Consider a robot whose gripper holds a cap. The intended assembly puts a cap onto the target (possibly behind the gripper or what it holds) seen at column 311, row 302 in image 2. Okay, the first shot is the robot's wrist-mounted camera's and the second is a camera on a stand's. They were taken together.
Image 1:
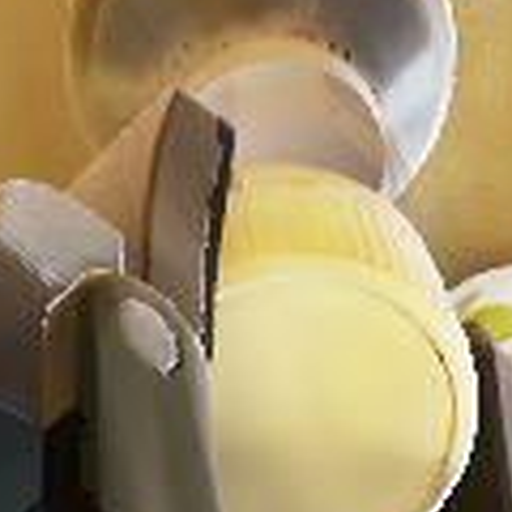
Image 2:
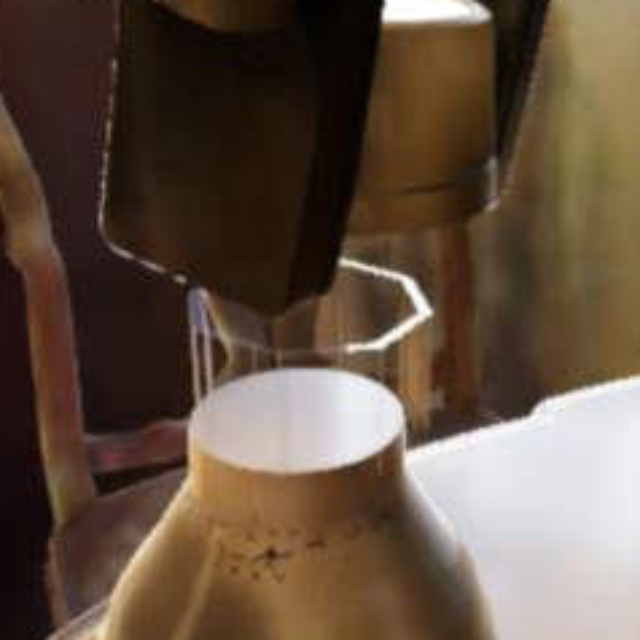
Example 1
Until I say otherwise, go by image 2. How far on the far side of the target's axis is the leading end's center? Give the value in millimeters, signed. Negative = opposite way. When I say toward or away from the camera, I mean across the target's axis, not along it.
-2.4

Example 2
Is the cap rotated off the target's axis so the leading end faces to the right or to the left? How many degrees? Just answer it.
1° right
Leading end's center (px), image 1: (266, 323)
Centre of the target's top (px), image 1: (285, 231)
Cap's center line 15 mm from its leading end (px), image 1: (281, 400)
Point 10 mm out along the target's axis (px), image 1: (292, 271)
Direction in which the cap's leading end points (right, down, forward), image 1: [0.03, -0.38, 0.93]
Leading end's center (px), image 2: (343, 185)
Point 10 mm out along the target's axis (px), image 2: (310, 221)
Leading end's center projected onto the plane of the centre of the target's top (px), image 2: (343, 310)
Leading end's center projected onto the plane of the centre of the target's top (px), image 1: (257, 259)

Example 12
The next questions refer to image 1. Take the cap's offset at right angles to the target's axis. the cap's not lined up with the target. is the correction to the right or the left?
to the right
